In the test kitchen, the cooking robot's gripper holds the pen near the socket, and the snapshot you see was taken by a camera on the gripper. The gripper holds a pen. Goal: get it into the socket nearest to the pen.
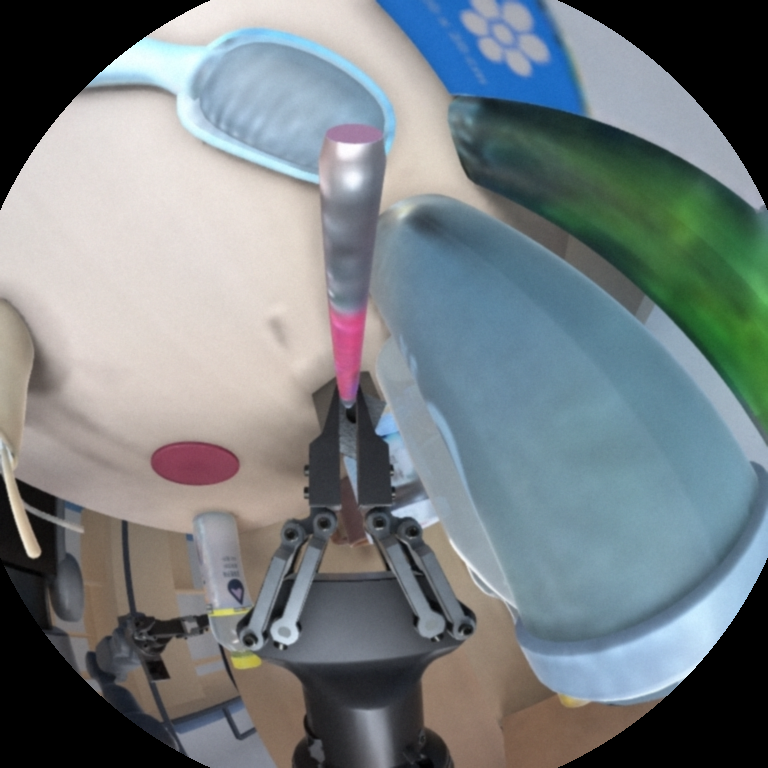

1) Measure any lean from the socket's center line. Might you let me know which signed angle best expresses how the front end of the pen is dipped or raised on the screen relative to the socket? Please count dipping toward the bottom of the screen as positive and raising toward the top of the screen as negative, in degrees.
+9.5°

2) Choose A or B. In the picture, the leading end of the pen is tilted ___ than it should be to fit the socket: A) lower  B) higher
A

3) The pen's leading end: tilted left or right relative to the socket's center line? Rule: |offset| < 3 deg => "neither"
neither

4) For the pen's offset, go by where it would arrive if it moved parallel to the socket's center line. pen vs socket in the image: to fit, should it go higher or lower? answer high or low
low

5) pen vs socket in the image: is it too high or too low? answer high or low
high
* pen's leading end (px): x=348, y=404
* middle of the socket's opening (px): x=356, y=411
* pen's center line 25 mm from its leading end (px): x=348, y=393
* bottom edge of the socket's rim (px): x=356, y=423
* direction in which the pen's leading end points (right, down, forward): [-0.11, 0.30, 0.95]

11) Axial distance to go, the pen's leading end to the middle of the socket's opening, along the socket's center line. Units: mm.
Can't tell exactly when looking along the axis: about 0 to 10 mm. A look from the side would help.
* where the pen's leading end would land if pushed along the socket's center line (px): x=348, y=404
